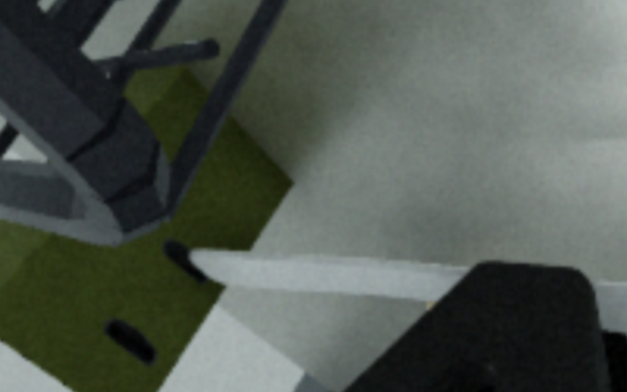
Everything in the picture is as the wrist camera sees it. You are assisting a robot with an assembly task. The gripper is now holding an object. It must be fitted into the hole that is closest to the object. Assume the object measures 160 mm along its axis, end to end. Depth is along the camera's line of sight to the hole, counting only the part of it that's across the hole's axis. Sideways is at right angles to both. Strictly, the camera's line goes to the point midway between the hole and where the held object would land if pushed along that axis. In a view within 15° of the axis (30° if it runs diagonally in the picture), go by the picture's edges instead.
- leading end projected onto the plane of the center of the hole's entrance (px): (186,261)
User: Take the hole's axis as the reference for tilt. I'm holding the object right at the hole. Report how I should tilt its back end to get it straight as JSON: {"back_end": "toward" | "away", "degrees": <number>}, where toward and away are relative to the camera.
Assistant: {"back_end": "toward", "degrees": 2.7}
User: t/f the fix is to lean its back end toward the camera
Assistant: true
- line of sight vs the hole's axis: 32.1 degrees
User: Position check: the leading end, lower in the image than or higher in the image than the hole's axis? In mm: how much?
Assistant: 0 mm
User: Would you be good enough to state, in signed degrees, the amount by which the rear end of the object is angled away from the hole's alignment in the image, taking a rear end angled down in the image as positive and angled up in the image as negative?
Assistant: -5.7°
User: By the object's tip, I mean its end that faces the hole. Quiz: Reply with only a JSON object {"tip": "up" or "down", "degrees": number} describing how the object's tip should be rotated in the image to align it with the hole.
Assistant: {"tip": "up", "degrees": 5.7}
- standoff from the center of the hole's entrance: 6 mm
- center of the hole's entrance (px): (188,260)
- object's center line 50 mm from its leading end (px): (394,289)
